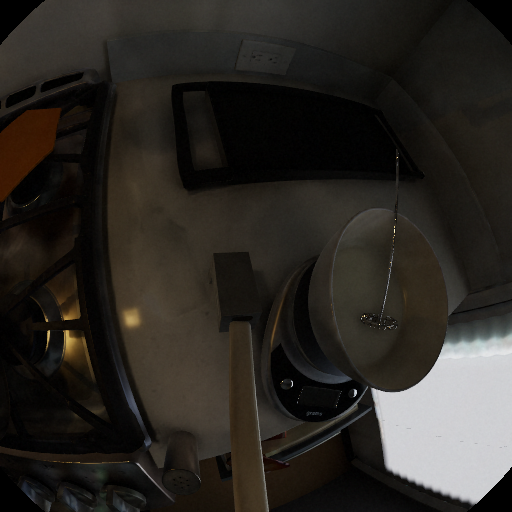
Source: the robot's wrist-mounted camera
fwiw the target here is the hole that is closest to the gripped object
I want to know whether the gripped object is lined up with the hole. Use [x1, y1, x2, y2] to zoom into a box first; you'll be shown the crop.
[200, 300, 300, 400]
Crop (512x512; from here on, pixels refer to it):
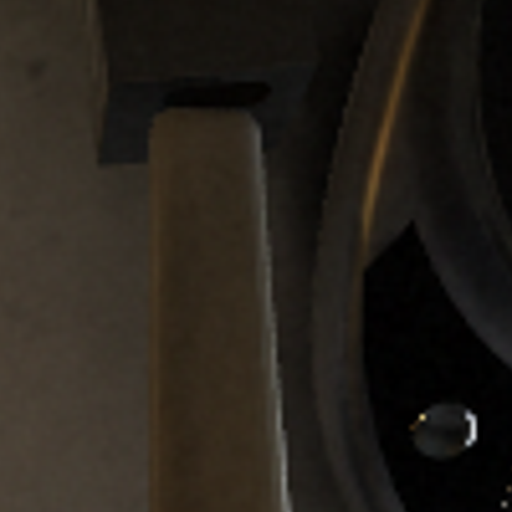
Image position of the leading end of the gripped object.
[204, 117]
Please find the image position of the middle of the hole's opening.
[215, 98]
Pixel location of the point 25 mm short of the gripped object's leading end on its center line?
[209, 272]
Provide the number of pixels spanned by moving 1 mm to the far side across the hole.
2.5
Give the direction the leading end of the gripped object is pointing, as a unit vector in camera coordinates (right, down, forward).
[-0.07, -0.57, 0.82]
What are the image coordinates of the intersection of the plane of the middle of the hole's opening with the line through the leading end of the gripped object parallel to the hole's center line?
[198, 85]
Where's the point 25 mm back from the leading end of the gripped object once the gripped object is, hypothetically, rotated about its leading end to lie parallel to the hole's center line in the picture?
[237, 291]
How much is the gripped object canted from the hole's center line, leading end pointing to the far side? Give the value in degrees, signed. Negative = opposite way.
18
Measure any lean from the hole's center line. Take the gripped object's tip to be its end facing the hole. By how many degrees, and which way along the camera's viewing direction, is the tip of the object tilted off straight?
18° away from the camera
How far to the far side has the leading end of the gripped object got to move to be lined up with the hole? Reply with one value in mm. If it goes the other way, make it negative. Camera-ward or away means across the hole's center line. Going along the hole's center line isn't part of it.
5.8
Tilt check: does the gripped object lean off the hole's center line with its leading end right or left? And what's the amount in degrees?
right, 7 degrees
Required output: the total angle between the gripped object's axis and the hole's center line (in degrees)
20 degrees
